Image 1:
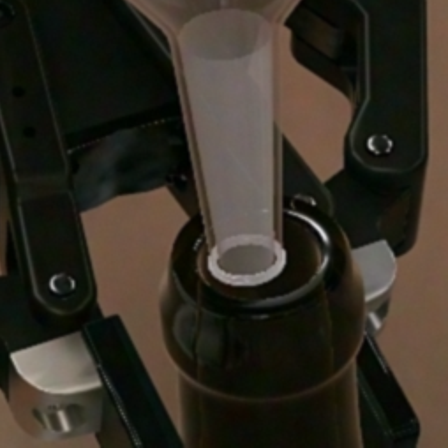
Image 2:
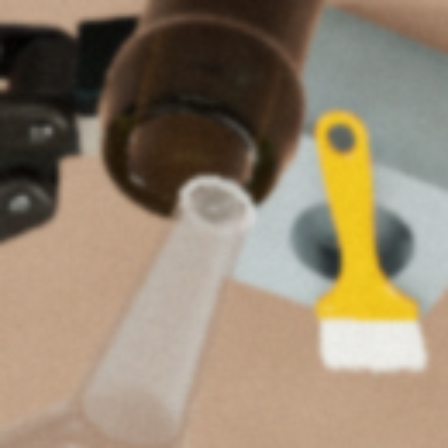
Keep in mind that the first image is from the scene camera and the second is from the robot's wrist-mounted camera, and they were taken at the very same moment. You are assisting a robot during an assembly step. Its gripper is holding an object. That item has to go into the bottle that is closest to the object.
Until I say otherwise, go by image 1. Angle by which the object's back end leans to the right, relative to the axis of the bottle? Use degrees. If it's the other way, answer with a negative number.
-2

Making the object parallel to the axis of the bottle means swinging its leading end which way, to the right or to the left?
Left

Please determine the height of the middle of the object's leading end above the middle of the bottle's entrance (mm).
4.0 mm

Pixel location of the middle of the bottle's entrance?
(258, 253)

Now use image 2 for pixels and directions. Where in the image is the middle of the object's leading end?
(218, 202)

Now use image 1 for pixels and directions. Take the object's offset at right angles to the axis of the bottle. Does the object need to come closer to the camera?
No.

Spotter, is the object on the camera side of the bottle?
Yes

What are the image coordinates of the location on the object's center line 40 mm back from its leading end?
(226, 49)

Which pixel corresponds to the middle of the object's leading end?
(247, 264)

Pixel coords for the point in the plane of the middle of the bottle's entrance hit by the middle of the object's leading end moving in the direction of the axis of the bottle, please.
(248, 282)

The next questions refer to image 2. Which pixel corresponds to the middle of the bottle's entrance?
(188, 163)

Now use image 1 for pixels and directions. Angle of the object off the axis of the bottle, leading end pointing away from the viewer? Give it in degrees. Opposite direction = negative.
-7

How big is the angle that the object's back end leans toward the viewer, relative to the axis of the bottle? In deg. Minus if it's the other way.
-7

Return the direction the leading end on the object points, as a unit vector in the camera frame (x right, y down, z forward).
[0.08, 0.83, 0.55]

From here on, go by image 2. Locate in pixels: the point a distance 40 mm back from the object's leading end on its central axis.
(134, 399)

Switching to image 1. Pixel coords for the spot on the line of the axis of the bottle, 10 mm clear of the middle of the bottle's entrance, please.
(256, 206)

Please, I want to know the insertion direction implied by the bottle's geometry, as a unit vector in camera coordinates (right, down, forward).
[0.04, 0.75, 0.66]

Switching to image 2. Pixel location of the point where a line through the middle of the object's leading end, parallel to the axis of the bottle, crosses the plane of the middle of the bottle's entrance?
(223, 184)

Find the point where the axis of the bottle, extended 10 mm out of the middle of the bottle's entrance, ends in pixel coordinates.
(176, 208)
